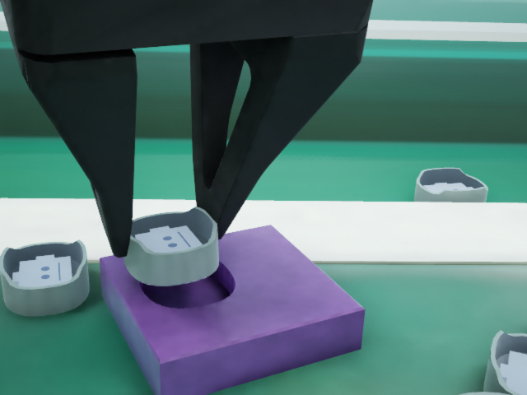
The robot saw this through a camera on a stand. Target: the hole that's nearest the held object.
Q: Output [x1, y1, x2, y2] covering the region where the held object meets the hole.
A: [50, 150, 290, 390]
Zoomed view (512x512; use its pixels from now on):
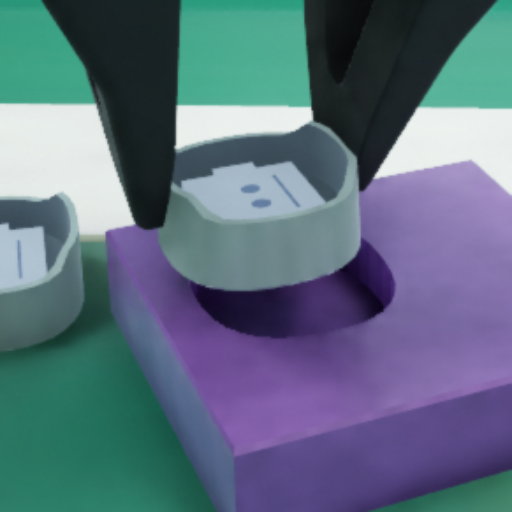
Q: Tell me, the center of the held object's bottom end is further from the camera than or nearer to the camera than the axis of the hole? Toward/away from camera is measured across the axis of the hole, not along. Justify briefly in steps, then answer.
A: Bottom at [258, 240], hole at [289, 274]
Gap along the axis ≈ 4.8 mm
Pushed straight in, it lands at [259, 271]
Its miss has a component of 4.4 px further from the camera
Scale that way ≈ 3.82 px/mm
Offset = 4.4 / 3.82 = 1.2 mm
So: Further
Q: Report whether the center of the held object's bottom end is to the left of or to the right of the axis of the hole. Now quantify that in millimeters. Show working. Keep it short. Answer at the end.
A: Bottom at [258, 240], hole at [289, 274]
Gap along the axis ≈ 4.8 mm
Pushed straight in, it lands at [259, 271]
Its miss has a component of 30.0 px to the left
Scale that way ≈ 7.55 px/mm
Offset = 30.0 / 7.55 = 4.0 mm
So: Left, 4.0 mm
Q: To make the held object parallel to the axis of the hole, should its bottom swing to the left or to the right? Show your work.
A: Bottom at [258, 240]
10 mm back along its center line: [254, 171]
If it were straight, that would be at [257, 172]
The difference has a component of 3.0 px to the left
At about 7.78 px/mm, that's 3.0 / 7.78 = 0.4 mm
Its back end leans asin(0.4 / 10) = 2° that way, so its bottom points to the right
So: Left
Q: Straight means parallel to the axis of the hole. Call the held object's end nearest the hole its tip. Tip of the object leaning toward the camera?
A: Yes
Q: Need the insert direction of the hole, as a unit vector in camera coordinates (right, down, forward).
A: [-0.03, 0.91, 0.41]
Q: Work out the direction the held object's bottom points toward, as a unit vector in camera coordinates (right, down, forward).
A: [0.01, 0.93, 0.36]
